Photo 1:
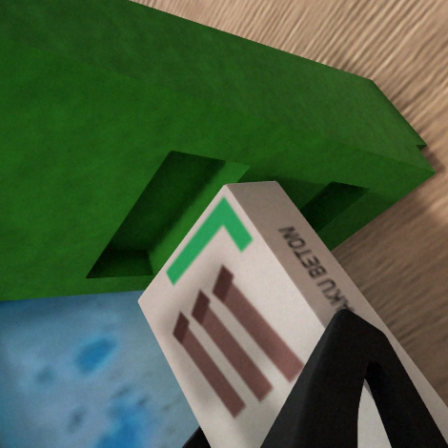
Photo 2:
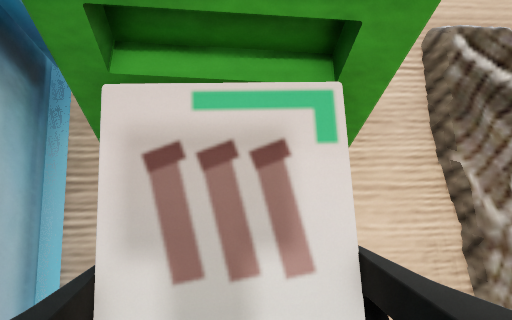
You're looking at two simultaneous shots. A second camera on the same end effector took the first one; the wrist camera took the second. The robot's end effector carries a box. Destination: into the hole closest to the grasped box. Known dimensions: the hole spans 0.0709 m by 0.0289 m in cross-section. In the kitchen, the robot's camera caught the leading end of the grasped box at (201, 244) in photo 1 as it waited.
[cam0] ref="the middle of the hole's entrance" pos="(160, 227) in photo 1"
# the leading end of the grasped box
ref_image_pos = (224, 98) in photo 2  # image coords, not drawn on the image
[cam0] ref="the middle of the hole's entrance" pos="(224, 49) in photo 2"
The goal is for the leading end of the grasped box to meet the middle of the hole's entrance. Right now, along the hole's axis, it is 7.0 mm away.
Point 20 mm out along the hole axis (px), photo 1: (176, 279)
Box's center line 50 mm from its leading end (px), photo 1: (279, 372)
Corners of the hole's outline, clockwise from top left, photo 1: (170, 150), (251, 165), (154, 275), (84, 278)
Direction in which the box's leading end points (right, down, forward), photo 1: [-0.52, -0.77, 0.36]
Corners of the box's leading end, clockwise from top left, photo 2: (100, 82), (342, 80), (322, 110), (121, 113)
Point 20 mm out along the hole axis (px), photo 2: (222, 110)
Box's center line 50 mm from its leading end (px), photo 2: (229, 266)
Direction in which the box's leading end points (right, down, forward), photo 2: [-0.05, -0.97, 0.23]
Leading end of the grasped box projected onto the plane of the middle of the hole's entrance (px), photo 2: (225, 79)
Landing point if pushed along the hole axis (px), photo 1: (195, 228)
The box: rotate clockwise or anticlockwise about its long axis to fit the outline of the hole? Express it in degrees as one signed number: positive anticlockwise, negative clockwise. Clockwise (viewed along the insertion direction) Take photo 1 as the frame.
0
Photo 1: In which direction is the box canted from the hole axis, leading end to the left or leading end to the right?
Left
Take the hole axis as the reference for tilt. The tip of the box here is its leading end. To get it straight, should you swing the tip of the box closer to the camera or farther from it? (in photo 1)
farther
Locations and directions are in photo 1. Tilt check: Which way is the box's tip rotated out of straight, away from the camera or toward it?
The tip is rotated 4° toward the camera.
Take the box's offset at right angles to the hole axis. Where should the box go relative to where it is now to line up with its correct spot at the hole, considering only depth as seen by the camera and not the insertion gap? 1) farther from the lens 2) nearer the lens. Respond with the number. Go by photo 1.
2
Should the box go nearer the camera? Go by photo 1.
Yes
